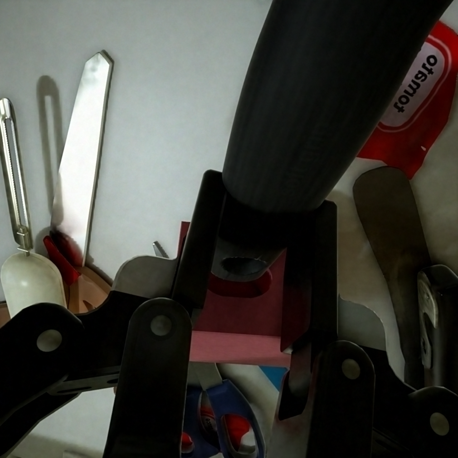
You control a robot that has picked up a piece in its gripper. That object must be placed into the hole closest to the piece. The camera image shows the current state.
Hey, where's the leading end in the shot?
(234, 269)

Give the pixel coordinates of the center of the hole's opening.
(237, 276)

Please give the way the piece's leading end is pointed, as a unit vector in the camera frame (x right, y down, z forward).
[-0.19, 0.54, 0.82]

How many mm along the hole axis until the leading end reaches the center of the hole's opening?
1 mm

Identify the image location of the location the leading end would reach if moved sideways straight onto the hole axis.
(237, 275)

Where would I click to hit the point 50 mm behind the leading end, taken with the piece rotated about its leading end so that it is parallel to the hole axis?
(254, 184)

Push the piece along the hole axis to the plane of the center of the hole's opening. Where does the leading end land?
(234, 270)

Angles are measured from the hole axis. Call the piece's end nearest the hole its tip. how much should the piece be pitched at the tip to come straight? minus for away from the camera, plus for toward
-4°

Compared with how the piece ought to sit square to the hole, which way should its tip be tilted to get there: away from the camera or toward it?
Away from the camera

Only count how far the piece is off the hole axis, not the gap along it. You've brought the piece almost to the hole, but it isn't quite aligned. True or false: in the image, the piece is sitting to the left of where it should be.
True

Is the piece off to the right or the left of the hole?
It's off to the left.

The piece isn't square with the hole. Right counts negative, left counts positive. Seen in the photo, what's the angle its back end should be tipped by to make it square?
6°

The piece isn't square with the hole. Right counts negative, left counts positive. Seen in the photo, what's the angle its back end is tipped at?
-6°

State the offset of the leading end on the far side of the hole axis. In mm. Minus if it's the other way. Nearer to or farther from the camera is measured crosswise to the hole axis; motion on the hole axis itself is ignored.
2
